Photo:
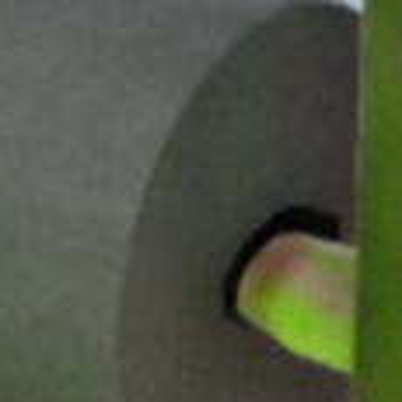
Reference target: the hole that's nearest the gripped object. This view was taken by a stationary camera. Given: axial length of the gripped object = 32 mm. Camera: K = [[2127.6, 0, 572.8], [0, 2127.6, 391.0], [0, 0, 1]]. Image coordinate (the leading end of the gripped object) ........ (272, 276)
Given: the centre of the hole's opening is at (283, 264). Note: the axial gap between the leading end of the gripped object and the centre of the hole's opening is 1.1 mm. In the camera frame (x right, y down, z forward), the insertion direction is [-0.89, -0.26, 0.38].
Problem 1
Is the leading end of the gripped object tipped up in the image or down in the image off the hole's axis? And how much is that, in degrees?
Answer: 6° up
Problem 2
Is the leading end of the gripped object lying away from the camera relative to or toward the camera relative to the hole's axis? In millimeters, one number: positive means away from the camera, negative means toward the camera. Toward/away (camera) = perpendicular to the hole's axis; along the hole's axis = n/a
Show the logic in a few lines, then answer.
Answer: Leading end at (272, 276), hole at (283, 264)
Gap along the axis ≈ 1.1 mm
Pushed straight in, it lands at (258, 272)
Its miss has a component of 21.7 px toward the camera
Scale that way ≈ 7.89 px/mm
Offset = 21.7 / 7.89 = 2.8 mm
Answer: -2.8
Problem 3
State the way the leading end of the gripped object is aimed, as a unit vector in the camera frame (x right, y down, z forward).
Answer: [-0.87, -0.36, 0.34]
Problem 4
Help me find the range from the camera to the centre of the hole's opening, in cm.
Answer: 14.4 cm
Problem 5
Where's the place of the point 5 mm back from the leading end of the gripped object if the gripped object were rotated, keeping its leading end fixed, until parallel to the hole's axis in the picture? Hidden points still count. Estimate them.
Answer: (336, 294)
